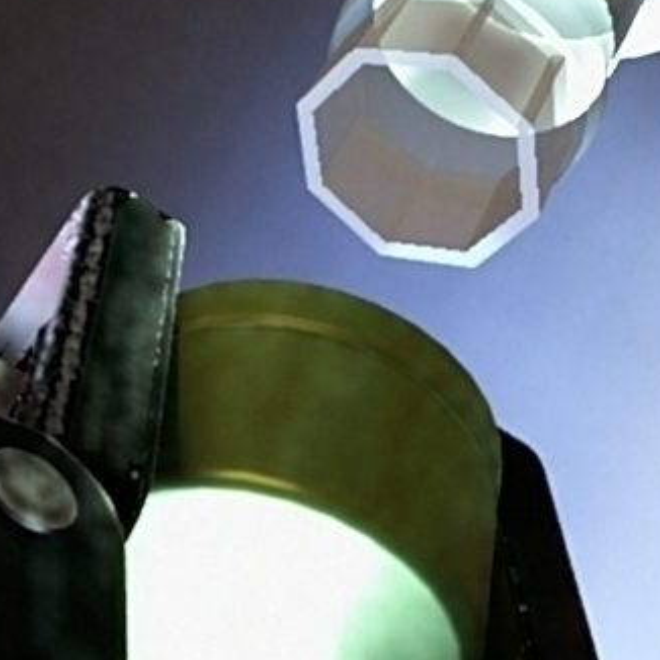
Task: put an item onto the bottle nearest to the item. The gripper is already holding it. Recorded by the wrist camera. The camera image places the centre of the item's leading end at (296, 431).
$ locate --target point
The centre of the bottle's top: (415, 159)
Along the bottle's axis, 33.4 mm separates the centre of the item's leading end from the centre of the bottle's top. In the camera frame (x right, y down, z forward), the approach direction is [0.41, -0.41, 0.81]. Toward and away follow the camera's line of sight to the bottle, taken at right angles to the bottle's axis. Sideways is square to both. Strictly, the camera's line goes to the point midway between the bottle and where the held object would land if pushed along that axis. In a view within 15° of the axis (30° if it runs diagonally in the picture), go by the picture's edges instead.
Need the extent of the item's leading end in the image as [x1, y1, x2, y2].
[102, 277, 501, 568]
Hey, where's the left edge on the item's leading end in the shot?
(109, 352)
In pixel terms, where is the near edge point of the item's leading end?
(371, 298)
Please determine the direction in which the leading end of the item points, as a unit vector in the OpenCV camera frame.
[0.22, -0.50, 0.84]
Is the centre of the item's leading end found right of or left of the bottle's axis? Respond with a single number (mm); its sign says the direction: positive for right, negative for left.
2
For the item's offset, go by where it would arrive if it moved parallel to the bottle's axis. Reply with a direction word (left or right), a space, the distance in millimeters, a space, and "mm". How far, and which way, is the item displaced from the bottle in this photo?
right 2 mm
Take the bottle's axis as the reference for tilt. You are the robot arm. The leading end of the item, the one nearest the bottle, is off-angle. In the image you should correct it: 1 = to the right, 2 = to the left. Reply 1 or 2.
1
